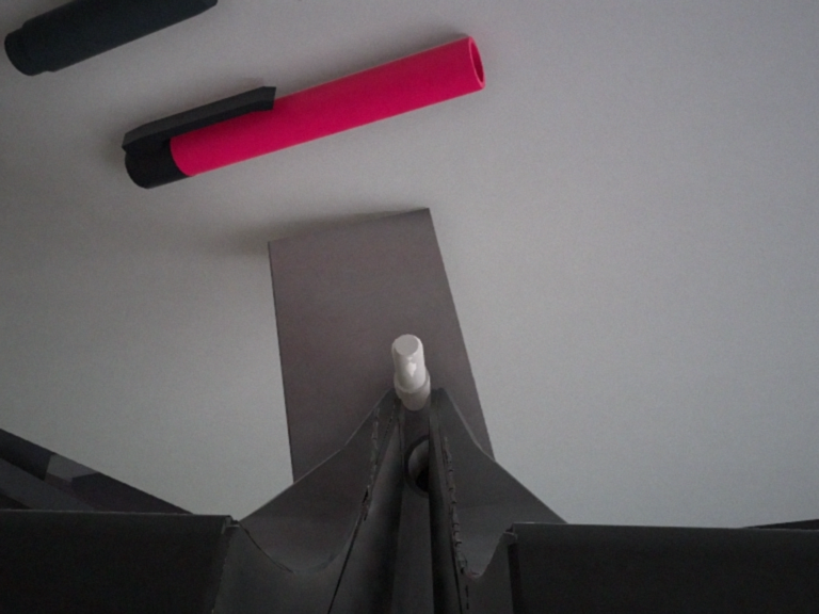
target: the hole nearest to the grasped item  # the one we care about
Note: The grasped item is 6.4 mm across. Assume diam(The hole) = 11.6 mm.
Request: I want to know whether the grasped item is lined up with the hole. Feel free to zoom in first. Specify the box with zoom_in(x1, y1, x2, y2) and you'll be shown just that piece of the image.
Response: zoom_in(300, 310, 530, 540)
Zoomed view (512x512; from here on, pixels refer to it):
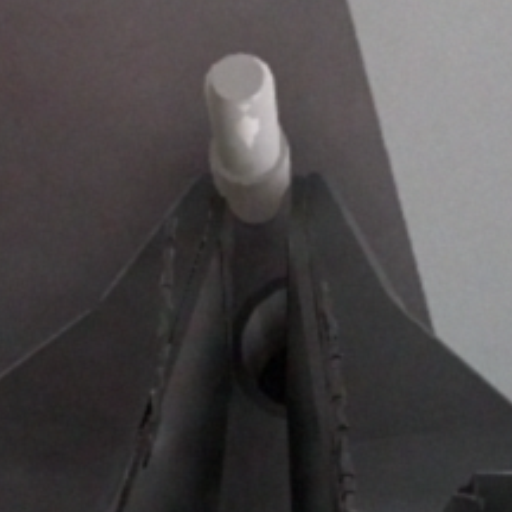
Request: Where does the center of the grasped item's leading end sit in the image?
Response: (255, 199)
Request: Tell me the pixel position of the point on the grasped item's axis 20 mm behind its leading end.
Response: (239, 90)
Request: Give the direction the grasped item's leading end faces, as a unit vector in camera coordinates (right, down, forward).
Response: [0.07, 0.52, 0.85]
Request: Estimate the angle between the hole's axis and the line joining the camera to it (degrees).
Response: 21°
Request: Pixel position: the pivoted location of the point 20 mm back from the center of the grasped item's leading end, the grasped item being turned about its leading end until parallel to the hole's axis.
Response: (231, 85)
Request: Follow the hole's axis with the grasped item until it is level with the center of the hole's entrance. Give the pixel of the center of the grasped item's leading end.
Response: (269, 261)
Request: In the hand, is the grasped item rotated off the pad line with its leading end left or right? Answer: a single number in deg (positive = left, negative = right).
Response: -2
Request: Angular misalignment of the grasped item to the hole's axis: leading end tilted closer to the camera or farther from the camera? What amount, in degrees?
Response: Farther, 2°
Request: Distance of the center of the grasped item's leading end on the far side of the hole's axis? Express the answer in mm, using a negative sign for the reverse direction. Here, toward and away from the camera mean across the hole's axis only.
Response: 8.6
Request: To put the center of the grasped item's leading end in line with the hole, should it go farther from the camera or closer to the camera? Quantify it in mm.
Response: Closer, 8.6 mm
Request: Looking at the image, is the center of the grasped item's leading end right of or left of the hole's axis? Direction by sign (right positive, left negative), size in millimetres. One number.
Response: -1.8
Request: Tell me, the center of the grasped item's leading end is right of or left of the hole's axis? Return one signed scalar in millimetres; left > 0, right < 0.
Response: 1.8
